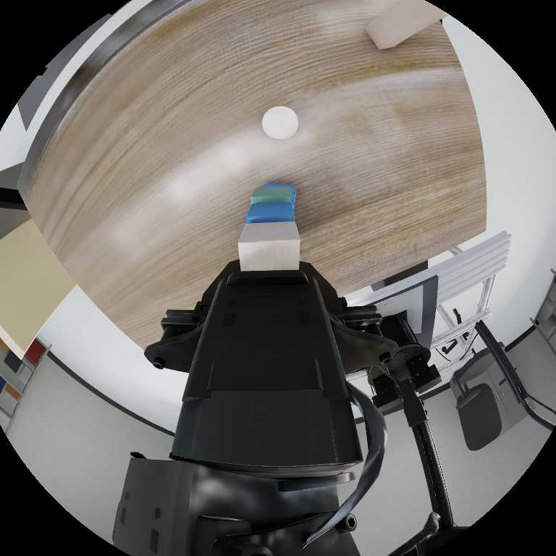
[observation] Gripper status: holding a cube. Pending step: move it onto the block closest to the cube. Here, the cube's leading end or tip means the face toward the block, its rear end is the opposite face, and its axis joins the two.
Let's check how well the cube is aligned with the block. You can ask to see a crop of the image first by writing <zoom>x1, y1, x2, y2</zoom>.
<zoom>160, 140, 340, 320</zoom>
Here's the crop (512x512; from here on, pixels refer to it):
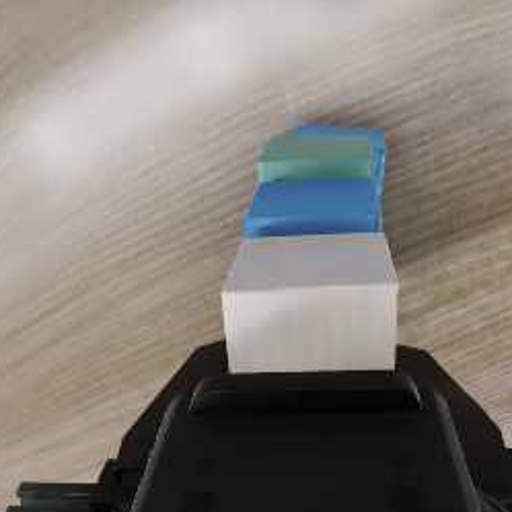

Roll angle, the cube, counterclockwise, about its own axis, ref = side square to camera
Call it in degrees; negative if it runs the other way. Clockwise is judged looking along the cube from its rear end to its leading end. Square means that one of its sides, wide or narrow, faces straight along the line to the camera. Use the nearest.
3

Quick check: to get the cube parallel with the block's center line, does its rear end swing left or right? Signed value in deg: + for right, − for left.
0

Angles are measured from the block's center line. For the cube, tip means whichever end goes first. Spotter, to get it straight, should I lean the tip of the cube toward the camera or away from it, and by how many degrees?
Toward the camera, 3°

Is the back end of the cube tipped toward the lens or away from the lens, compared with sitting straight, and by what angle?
Toward the lens, 3°

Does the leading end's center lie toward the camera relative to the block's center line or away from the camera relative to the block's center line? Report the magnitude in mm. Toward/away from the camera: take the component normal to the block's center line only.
away, 2.1 mm
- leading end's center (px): [316, 359]
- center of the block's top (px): [316, 341]
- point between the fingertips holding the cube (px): [315, 390]
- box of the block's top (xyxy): [241, 213, 383, 445]
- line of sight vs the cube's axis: 29°
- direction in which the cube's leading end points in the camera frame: [-0.01, -0.53, 0.85]
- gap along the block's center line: 4.6 mm
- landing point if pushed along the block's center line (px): [317, 349]
